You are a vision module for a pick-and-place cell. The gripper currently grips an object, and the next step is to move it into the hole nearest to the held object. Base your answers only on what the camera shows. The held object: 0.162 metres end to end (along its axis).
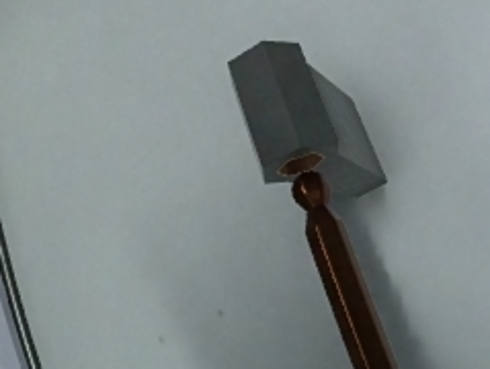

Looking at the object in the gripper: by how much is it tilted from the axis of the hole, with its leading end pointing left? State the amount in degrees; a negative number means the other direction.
-1
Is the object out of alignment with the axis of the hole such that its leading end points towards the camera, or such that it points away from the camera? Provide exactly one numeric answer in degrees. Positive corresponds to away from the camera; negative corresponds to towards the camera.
-1
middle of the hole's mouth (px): (301, 164)
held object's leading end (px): (305, 174)
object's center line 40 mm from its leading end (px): (366, 345)
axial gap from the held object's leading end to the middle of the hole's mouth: 3 mm
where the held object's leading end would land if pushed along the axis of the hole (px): (302, 164)
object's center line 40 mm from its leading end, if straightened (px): (371, 343)
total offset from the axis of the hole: 0 mm
